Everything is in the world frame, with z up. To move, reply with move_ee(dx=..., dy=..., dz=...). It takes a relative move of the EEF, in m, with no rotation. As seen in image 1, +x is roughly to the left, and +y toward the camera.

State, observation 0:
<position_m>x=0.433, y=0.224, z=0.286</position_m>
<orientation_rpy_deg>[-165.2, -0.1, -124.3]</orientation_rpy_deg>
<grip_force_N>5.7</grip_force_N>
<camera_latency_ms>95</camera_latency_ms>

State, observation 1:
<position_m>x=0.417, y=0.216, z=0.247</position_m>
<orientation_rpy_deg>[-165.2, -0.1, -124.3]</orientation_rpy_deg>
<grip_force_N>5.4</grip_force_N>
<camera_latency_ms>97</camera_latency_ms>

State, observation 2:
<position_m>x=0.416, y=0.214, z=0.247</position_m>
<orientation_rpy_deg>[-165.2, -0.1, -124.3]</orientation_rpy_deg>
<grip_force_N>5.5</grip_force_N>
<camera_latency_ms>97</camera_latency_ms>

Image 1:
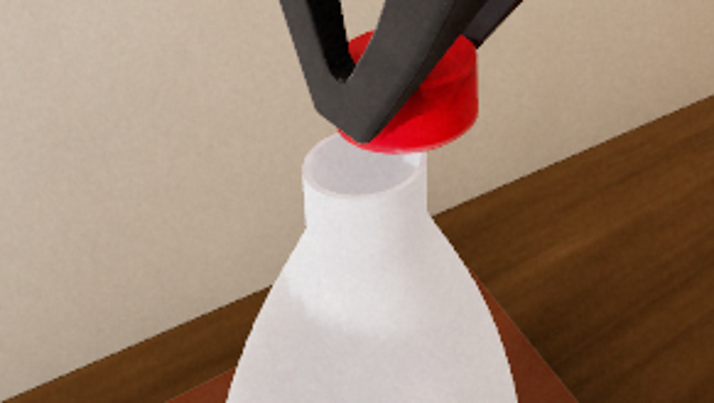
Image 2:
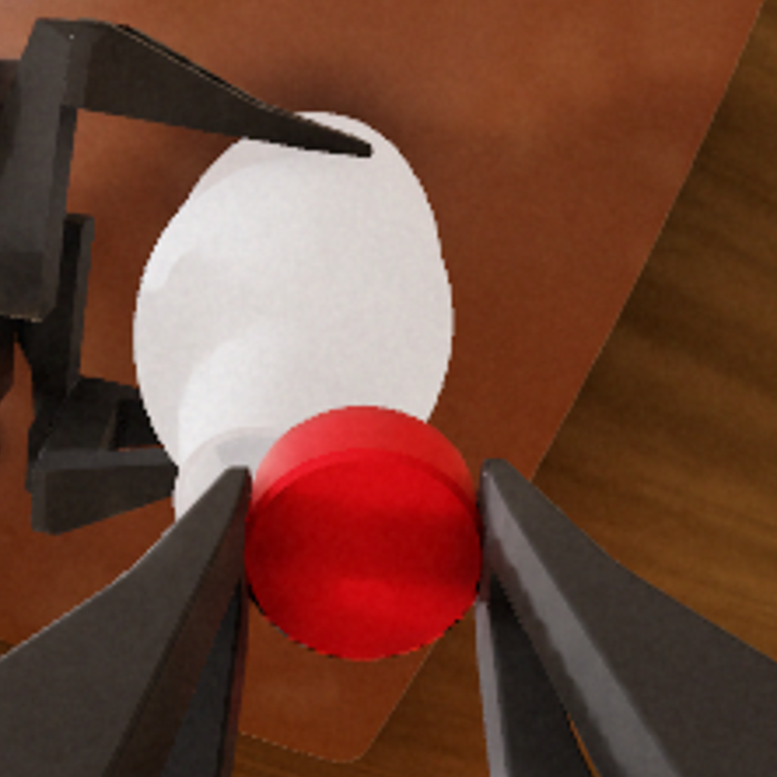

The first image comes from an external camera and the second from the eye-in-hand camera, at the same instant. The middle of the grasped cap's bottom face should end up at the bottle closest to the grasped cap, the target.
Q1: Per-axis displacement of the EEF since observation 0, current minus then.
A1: x=-0.017, y=-0.010, z=-0.039
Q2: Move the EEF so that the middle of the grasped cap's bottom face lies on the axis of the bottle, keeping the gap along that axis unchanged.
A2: move_ee(dx=0.007, dy=0.013, dz=0.000)
